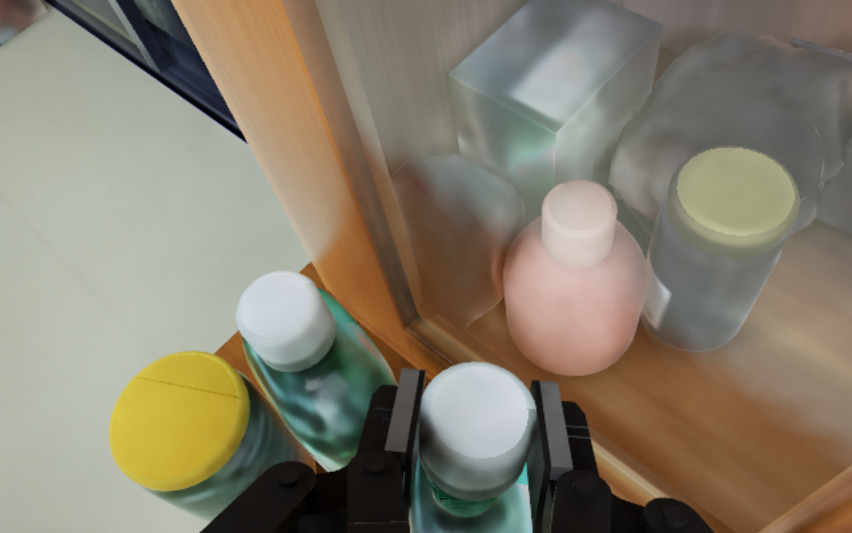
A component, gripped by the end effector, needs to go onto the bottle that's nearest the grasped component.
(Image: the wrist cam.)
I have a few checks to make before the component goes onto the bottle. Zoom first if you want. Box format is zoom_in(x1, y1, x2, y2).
zoom_in(400, 350, 570, 520)
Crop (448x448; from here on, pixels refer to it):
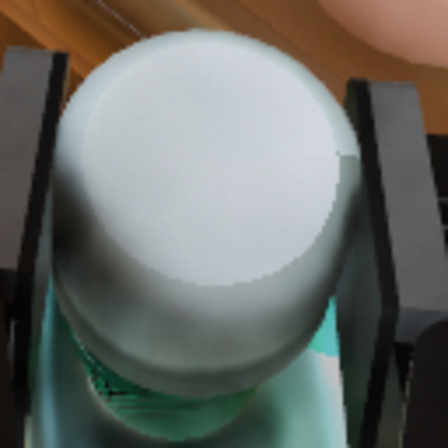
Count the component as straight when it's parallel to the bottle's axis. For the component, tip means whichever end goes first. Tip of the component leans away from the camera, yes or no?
No
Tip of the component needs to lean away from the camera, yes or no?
Yes
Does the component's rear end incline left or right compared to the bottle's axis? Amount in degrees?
10 degrees right
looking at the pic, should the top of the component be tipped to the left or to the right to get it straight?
left
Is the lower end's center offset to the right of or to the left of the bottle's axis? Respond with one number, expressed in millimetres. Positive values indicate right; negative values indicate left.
+5.0
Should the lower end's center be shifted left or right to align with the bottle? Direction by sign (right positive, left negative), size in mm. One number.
-5.0
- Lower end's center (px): (192, 251)
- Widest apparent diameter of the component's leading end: 290 px
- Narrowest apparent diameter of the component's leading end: 274 px
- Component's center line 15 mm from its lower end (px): (202, 196)
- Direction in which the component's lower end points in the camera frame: [-0.02, 0.58, 0.81]
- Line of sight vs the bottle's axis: 16 degrees
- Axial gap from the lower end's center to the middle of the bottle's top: 14.3 mm
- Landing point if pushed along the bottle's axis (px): (202, 288)
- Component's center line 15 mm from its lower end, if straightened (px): (179, 207)
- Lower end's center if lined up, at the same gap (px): (145, 258)
